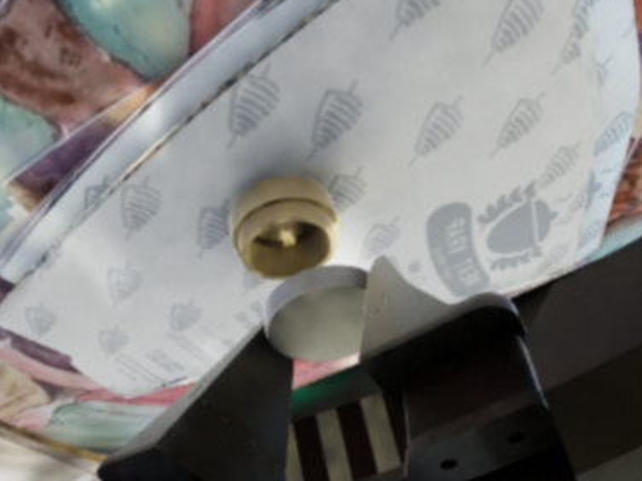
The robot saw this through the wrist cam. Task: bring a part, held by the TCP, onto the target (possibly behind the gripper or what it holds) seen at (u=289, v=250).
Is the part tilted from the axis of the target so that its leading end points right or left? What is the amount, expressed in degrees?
right, 2°
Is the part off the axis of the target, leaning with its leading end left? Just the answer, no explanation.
no
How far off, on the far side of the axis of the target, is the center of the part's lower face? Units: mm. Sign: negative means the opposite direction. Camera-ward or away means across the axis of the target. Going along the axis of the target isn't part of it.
-1
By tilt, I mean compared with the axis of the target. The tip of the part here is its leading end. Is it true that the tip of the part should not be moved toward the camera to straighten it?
No
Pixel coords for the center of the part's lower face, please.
(325,307)
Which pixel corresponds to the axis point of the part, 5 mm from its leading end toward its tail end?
(328,319)
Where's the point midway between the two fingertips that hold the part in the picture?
(333,291)
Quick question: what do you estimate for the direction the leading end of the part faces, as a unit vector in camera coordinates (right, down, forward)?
[-0.12, -0.72, 0.68]
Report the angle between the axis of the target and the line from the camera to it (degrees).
51°
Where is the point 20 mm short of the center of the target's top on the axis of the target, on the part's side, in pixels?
(299,297)
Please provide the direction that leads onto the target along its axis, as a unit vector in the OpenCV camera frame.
[-0.18, -0.78, 0.61]
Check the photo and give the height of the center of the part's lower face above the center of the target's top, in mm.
26 mm
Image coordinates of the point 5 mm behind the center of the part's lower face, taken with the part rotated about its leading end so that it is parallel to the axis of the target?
(329,320)
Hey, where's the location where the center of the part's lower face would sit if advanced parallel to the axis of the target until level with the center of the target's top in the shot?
(310,243)
